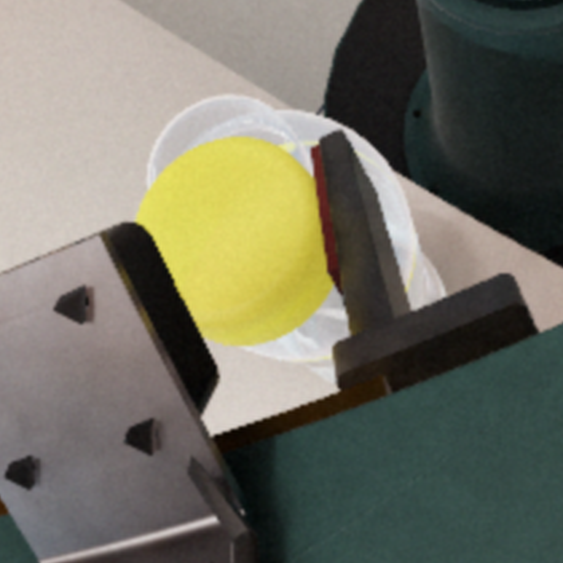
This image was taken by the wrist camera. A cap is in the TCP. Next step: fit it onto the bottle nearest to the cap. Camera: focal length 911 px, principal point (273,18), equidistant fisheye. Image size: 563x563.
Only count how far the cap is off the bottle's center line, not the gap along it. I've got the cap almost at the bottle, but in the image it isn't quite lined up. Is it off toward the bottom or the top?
bottom
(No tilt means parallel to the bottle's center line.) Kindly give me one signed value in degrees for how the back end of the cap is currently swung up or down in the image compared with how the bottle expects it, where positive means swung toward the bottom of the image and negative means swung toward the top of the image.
-6°
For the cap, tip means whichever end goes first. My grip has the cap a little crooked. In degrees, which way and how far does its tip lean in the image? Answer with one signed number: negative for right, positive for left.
-7°
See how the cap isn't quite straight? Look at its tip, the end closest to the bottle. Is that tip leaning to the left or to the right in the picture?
Right
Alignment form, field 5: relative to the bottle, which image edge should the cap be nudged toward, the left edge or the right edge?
Left edge
